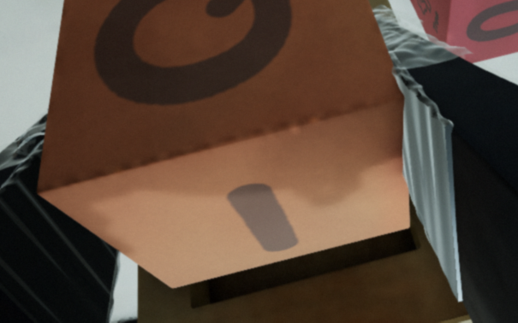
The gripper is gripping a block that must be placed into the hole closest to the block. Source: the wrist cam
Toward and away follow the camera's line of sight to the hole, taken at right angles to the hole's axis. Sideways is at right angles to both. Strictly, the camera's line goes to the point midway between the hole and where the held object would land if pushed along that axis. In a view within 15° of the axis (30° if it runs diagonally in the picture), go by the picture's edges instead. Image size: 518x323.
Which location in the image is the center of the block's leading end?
[272, 152]

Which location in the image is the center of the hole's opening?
[285, 172]

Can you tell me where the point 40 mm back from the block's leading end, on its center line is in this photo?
[222, 47]

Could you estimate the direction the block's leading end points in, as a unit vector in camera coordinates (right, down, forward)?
[0.17, 0.61, 0.77]

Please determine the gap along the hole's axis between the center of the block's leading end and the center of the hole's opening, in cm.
1.7 cm

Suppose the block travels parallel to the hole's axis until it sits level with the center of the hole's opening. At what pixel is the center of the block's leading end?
[287, 181]

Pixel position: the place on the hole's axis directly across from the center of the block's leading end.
[270, 142]

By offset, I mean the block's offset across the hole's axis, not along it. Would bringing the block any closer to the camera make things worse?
Yes

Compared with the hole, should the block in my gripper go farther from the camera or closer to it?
It should go farther from the camera.

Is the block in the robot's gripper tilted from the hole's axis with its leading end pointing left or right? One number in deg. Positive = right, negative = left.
-1.1

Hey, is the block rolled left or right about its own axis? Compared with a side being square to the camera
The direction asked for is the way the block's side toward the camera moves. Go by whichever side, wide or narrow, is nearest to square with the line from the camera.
Left
